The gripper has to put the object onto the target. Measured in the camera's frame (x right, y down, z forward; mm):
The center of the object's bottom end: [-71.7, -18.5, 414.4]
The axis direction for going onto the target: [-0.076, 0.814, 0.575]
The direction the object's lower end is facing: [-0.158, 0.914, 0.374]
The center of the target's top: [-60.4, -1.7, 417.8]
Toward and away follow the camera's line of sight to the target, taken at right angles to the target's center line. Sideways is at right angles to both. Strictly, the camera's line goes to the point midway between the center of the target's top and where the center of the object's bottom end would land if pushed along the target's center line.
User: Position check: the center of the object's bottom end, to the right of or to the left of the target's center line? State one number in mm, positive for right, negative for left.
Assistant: -11.4
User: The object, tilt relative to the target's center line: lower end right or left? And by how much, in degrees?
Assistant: 7° left
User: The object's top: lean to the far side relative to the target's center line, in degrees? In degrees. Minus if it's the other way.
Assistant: 12
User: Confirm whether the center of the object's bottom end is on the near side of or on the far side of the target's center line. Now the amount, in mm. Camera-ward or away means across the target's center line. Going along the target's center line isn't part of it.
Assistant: 8.6 mm to the far side
